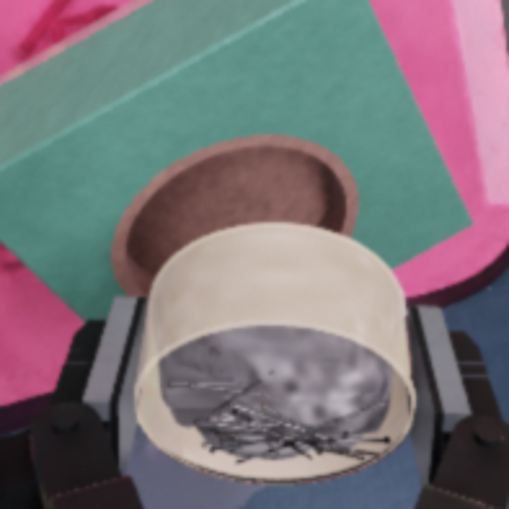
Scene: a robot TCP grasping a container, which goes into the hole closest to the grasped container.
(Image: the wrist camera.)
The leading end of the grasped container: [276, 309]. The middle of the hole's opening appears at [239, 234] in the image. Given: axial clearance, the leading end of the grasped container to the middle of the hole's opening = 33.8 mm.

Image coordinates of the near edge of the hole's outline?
[210, 156]
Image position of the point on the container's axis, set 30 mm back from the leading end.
[274, 434]
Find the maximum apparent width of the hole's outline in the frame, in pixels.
230 px
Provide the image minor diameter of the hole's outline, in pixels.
154 px
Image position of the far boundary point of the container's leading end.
[302, 384]
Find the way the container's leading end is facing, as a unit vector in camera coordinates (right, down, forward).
[0.02, -0.57, 0.82]
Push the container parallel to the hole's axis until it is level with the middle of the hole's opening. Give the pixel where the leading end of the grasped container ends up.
[237, 206]
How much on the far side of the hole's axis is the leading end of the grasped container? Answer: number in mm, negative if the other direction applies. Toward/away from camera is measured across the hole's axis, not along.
-10.1
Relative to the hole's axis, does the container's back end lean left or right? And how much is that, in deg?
Left, 18°
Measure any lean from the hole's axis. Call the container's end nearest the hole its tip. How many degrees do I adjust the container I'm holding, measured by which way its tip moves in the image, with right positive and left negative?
-18°
